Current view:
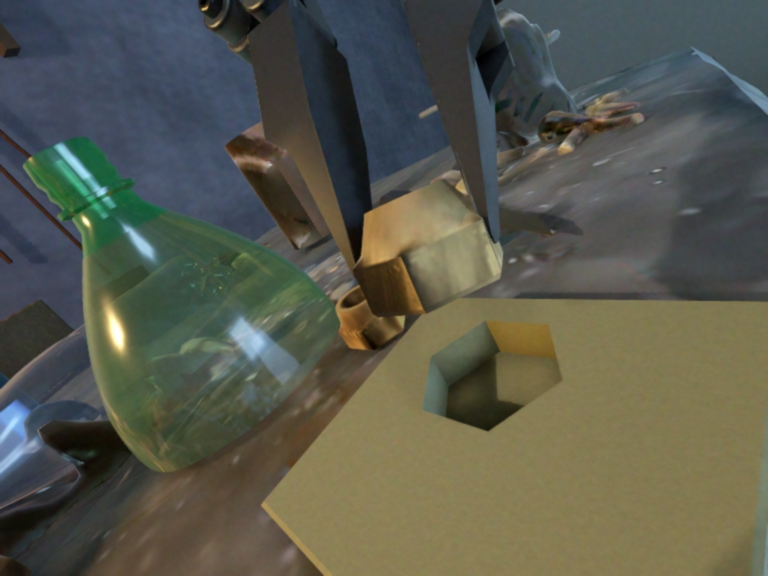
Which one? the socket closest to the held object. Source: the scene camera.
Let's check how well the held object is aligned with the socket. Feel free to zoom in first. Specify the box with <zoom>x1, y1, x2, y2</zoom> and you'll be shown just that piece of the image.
<zoom>210, 106, 680, 576</zoom>
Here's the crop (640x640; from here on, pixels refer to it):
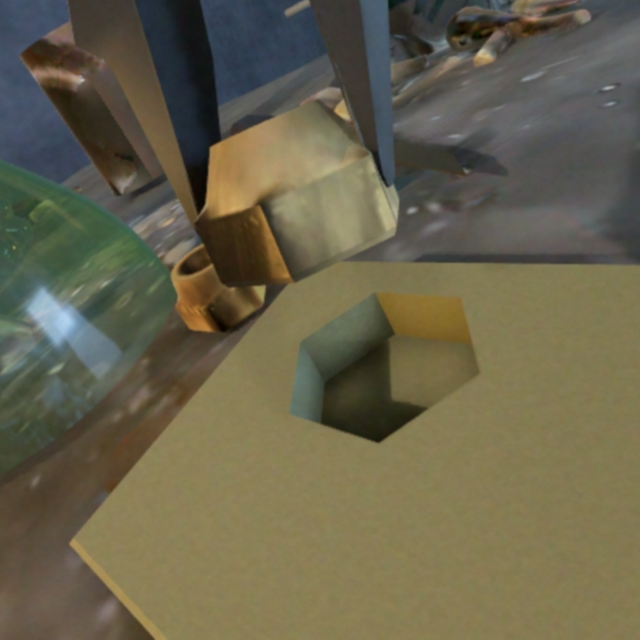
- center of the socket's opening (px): (376, 354)
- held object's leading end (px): (315, 247)
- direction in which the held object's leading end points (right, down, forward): [0.40, 0.90, 0.18]
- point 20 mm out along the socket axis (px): (325, 257)
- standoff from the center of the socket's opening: 23.6 mm
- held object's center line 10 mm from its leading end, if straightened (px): (283, 187)
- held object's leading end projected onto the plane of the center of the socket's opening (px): (377, 365)
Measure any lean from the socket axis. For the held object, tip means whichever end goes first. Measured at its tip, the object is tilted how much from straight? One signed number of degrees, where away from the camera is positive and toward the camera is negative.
-14°
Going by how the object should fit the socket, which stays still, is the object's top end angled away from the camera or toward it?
The top end is angled 14 degrees away from the camera.
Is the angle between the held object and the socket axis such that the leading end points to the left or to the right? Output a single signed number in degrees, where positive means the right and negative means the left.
-5
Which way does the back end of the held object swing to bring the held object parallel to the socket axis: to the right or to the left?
left
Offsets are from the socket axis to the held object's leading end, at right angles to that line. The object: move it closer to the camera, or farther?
Farther
